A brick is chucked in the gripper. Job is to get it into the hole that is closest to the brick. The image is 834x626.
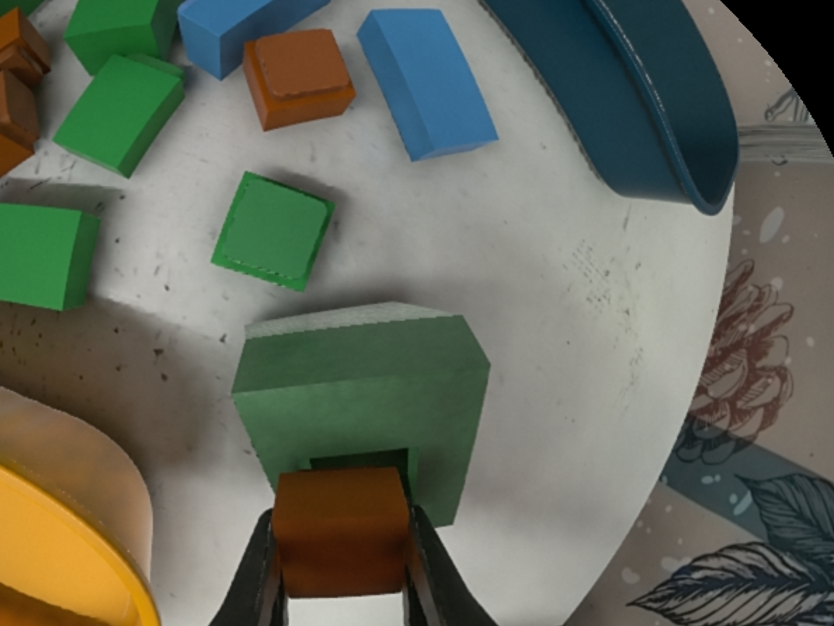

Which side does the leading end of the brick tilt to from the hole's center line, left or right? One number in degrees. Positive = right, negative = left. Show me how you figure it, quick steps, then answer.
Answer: Leading end at [339, 502]
20 mm back along its center line: [342, 550]
If it were straight, that would be at [343, 563]
The difference has a component of 0.6 px right
At about 3.76 px/mm, that's 0.6 / 3.76 = 0.2 mm
Its tail end leans asin(0.2 / 20) = 1° that way, so its leading end points left
Answer: -1

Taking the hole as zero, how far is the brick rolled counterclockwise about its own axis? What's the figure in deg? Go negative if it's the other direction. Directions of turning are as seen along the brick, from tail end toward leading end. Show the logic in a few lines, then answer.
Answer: Across its leading end, its midline runs from [296, 504] to [383, 499]
Matched to the hole, that would run from [296, 506] to [383, 497]
So it's rolled about 5° clockwise
Answer: -5

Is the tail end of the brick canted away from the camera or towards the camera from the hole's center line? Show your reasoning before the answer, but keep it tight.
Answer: If it were straight, the brick would be seen about 59° from end-on
It's seen about 40° from end-on
Its tail end leans 59 - 40 = 19° towards the camera, so its leading end points away from the camera
Answer: Towards

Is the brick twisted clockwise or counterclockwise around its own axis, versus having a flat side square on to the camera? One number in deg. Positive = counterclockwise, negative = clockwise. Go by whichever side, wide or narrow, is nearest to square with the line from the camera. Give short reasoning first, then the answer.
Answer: Across its leading end, its midline runs from [296, 504] to [383, 499]
Square to the camera, that would run from [296, 504] to [383, 500]
So it's rolled about 1° counterclockwise
Answer: 1

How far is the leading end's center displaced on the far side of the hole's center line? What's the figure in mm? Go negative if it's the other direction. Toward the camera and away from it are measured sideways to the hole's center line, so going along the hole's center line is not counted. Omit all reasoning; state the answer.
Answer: 0.9

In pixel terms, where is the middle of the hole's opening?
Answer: [362, 487]

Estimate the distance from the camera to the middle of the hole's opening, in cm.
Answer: 11.6 cm

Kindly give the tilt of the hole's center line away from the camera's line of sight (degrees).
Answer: 57 degrees

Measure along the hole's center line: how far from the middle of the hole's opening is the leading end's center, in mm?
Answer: 4.4 mm

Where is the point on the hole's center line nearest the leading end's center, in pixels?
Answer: [363, 499]
